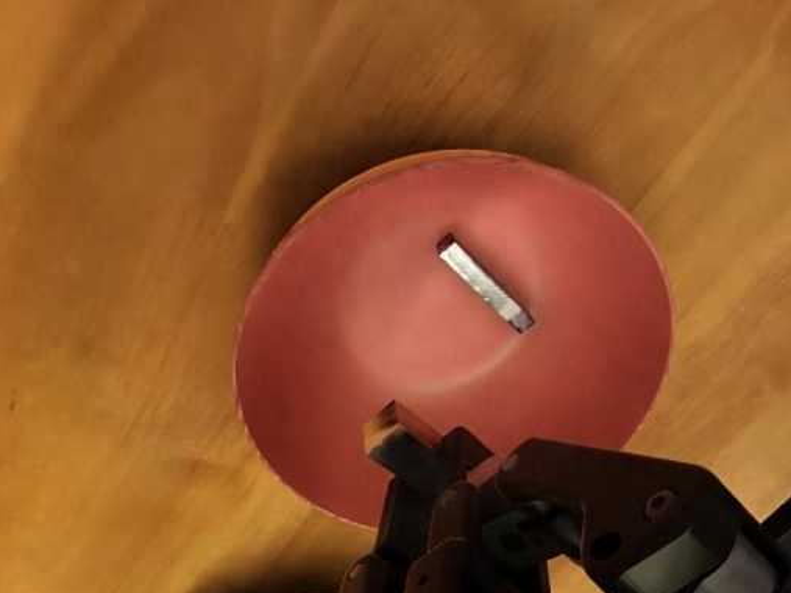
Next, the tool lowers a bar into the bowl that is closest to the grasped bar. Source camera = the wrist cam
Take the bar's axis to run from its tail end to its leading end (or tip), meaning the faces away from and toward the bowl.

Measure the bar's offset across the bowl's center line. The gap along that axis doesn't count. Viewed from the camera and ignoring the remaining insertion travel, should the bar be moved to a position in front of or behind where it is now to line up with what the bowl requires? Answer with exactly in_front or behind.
behind
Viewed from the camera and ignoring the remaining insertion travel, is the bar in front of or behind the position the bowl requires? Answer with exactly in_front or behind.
in_front
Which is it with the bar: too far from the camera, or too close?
Too close to the camera, 15.9 mm.
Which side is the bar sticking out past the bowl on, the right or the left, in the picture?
left
